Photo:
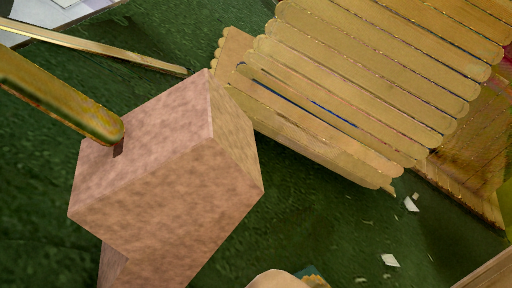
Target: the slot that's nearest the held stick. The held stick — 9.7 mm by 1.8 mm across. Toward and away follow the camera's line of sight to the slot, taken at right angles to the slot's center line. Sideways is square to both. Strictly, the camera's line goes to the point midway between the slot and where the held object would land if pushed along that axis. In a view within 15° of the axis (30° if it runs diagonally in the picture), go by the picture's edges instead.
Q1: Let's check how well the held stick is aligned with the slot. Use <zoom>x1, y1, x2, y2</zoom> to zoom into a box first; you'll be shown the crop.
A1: <zoom>0, 40, 150, 190</zoom>
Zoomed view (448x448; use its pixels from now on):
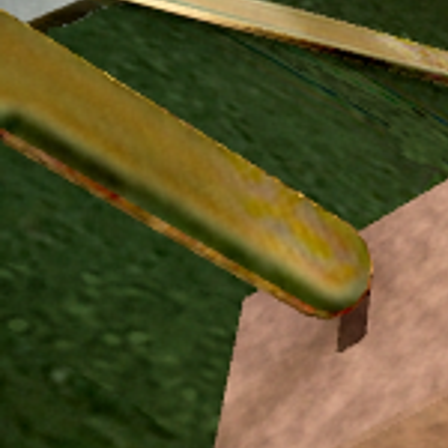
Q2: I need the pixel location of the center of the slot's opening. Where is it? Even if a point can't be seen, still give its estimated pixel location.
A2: (355, 305)
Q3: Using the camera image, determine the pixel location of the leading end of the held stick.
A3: (365, 291)
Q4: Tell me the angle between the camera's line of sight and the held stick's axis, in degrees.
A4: 70 deg
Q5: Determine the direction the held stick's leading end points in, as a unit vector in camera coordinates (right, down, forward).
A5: [0.69, 0.49, 0.54]
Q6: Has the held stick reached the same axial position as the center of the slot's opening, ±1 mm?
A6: Yes
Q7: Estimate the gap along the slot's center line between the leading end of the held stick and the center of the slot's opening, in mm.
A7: 0 mm
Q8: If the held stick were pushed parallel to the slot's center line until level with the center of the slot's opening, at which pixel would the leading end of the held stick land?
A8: (368, 294)
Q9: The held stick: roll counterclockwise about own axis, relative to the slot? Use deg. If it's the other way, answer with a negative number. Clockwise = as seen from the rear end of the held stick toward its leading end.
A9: -27
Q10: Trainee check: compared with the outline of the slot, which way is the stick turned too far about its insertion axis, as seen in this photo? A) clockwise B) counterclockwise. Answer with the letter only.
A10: A
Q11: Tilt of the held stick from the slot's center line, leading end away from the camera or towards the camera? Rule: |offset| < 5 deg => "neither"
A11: Towards
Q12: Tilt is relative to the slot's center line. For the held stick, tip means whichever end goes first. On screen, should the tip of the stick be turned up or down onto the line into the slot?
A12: down
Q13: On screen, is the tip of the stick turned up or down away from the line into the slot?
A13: up
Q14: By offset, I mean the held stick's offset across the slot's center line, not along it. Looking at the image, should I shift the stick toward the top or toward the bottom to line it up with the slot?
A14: Shift it toward the bottom of the image.
